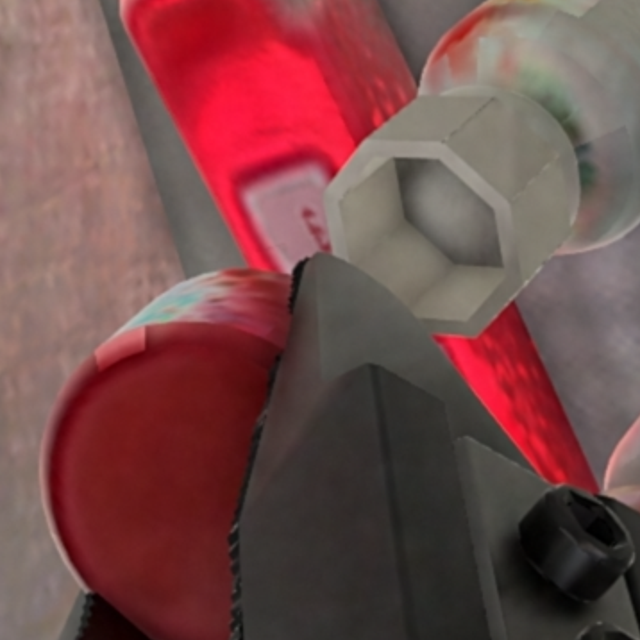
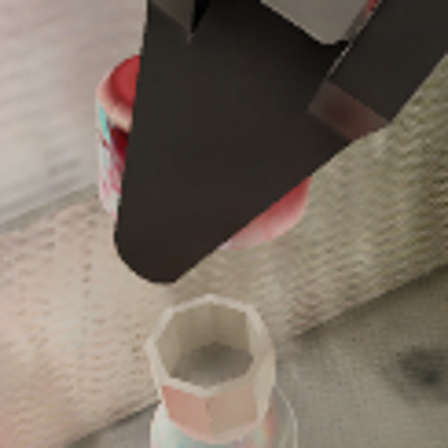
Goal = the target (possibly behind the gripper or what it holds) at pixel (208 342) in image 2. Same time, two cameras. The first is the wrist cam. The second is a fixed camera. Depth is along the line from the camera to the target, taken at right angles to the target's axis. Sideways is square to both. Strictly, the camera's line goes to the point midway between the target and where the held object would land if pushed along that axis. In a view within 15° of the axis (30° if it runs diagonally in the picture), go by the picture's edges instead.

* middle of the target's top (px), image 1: [421, 238]
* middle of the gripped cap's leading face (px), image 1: [263, 427]
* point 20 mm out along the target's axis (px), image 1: [298, 352]
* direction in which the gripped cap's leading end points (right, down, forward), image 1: [0.32, -0.15, 0.93]
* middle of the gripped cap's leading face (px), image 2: [201, 194]
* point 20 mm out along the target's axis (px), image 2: [191, 244]
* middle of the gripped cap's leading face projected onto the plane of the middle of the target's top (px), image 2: [223, 345]
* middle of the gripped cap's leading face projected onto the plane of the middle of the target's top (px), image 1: [443, 254]
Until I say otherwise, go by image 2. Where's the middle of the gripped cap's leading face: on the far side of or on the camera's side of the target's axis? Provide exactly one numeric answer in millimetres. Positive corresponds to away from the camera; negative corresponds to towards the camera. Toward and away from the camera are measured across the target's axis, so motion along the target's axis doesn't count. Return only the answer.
-0.8
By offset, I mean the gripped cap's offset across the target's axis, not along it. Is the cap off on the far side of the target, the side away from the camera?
No
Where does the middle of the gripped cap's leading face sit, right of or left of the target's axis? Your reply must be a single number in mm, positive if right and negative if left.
+2.0
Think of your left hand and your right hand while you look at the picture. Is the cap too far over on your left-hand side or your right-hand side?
It's too far over on the right-hand side.
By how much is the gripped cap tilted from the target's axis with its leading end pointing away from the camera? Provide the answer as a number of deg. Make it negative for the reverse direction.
-11.1
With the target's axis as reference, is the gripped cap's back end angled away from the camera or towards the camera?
away
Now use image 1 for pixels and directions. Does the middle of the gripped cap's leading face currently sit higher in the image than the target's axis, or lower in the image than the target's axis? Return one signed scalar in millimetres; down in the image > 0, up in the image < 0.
+2.1
